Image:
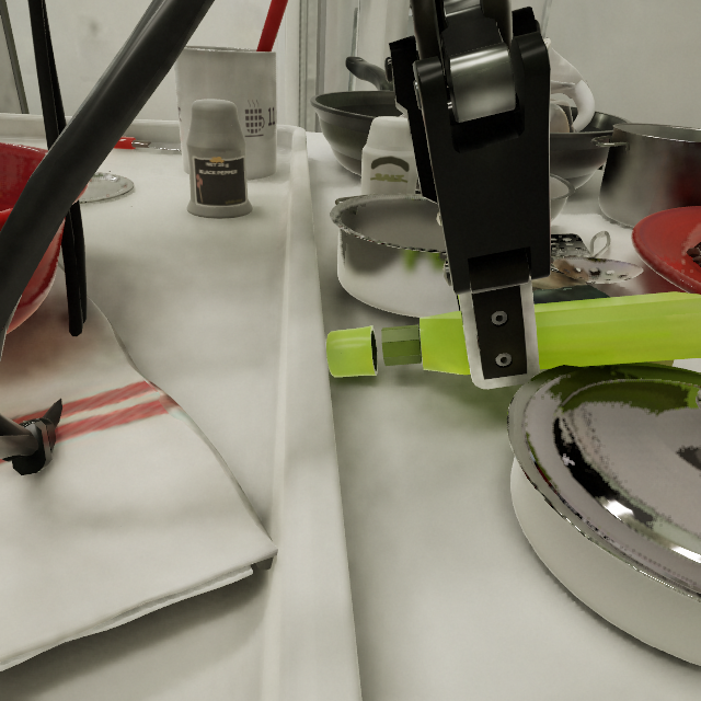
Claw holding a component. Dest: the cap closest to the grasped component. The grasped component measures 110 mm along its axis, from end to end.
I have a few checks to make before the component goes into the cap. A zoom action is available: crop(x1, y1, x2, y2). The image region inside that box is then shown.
crop(330, 290, 470, 430)
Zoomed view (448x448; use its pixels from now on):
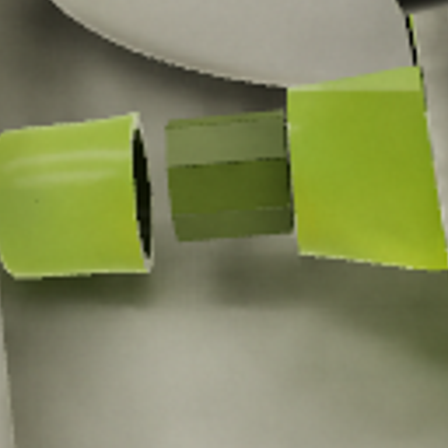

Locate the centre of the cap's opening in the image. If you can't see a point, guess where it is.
(142, 192)

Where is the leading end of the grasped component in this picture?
(173, 180)

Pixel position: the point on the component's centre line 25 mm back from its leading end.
(387, 163)

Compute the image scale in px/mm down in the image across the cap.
8.3

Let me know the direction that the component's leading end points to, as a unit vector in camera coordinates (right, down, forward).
[-0.98, 0.08, 0.16]

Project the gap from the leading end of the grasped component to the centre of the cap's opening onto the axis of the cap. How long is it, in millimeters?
4.3 mm

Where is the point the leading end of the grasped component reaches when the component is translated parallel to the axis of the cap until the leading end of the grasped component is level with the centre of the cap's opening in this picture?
(137, 184)

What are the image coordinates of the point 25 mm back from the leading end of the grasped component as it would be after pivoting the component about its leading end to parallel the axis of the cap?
(387, 161)

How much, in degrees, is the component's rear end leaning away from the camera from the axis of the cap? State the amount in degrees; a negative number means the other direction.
0

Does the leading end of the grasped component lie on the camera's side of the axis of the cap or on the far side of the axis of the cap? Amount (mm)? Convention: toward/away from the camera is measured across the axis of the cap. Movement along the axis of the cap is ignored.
Unclear from this view: probably between 8.0 mm to the camera's side and 7.0 mm to the far side. A closer look or another angle would help.
